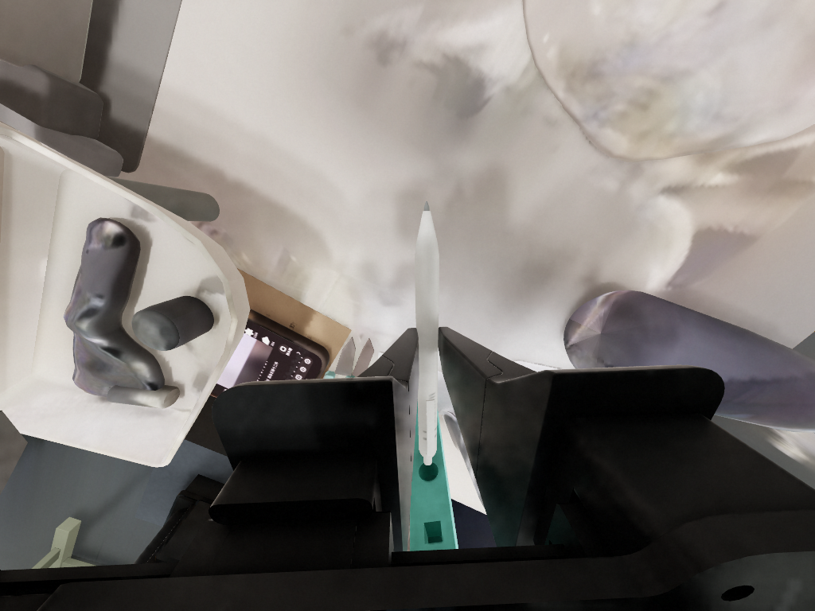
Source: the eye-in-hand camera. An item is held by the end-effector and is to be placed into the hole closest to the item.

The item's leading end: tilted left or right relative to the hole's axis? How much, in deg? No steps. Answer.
10° left

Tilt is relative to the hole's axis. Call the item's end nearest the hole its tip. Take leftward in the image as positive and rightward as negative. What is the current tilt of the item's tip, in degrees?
10°

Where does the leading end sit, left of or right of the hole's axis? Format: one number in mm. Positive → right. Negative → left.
1

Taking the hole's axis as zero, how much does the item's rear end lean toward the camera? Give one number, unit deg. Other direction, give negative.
3

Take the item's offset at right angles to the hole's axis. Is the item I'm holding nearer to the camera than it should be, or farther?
It's farther than it should be.

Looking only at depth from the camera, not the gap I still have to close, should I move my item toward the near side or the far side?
Toward the near side.
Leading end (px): (427,462)
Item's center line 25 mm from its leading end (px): (427,429)
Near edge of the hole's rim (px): (430,480)
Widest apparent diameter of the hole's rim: 20 px
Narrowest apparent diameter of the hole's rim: 19 px
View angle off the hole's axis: 37°
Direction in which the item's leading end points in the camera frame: [0.03, 0.94, 0.34]
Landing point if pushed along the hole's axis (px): (429,468)
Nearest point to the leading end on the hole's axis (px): (427,465)
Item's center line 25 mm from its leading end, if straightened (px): (419,429)
